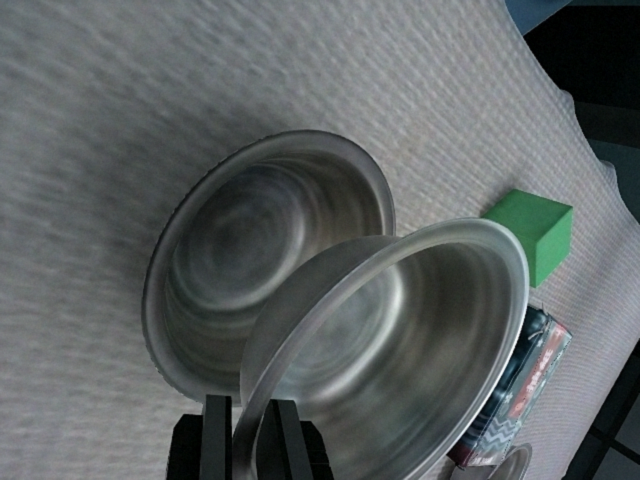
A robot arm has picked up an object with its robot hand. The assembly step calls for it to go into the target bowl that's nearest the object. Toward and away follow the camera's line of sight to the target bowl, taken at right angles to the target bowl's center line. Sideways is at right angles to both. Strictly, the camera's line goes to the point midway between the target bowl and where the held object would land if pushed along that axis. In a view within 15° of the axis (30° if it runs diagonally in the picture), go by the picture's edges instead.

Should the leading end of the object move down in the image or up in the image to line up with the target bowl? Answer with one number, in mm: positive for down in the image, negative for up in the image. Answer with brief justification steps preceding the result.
Leading end at (328, 324), target bowl at (290, 278)
Gap along the axis ≈ 28.7 mm
Pushed straight in, it lands at (289, 293)
Its miss has a component of 13.0 px down in the image
Scale that way ≈ 2.22 px/mm
Offset = 13.0 / 2.22 = 5.9 mm
=> -5.9
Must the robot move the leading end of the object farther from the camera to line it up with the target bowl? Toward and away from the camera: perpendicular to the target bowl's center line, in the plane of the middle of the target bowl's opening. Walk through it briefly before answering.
Leading end at (328, 324), target bowl at (290, 278)
Gap along the axis ≈ 28.7 mm
Pushed straight in, it lands at (289, 293)
Its miss has a component of 7.9 px farther from the camera
Scale that way ≈ 1.55 px/mm
Offset = 7.9 / 1.55 = 5.1 mm
=> No
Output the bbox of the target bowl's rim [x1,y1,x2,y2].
[161, 147, 384, 393]
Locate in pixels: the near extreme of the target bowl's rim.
(198, 206)
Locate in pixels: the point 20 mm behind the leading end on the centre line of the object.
(358, 352)
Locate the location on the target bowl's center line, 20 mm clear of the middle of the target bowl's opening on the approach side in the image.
(317, 298)
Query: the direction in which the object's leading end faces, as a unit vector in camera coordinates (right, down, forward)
[-0.56, -0.42, 0.71]
